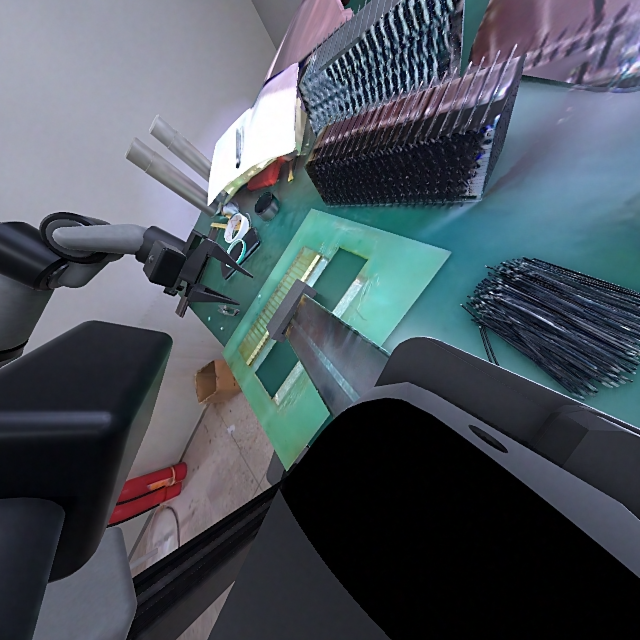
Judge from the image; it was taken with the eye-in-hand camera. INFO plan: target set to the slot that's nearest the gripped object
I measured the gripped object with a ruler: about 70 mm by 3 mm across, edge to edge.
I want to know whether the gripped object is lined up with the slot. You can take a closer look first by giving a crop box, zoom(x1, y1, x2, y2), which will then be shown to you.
zoom(240, 240, 420, 420)
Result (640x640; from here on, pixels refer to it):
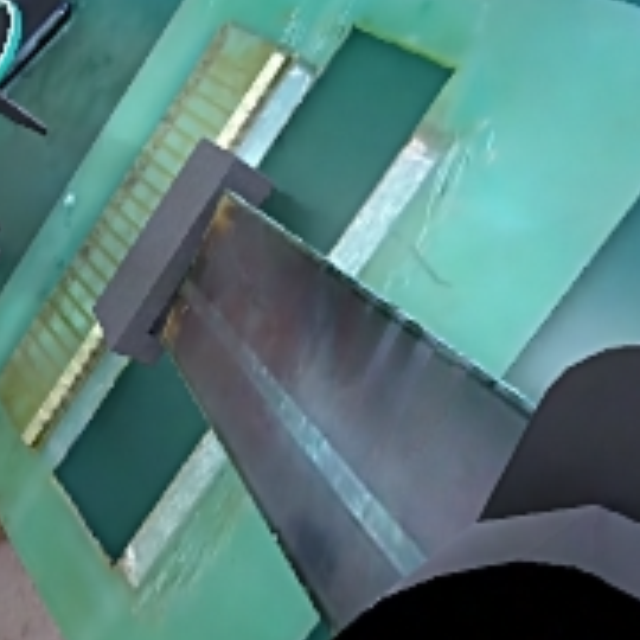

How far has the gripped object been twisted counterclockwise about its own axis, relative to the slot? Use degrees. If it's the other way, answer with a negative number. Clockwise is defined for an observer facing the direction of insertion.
10

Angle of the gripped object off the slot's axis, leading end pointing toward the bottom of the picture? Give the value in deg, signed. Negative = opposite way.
1

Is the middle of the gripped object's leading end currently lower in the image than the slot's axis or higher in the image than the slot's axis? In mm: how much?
higher, 1.7 mm
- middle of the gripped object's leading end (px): [194, 266]
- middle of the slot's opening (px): [194, 267]
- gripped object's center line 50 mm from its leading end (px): [234, 311]
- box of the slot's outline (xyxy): [145, 195, 243, 337]
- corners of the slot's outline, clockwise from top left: [236, 195], [243, 200], [153, 337], [145, 334]
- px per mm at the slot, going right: 2.3
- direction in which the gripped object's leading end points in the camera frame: [-0.40, -0.35, 0.85]
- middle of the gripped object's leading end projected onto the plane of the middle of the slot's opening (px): [192, 264]
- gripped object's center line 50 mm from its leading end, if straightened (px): [237, 314]
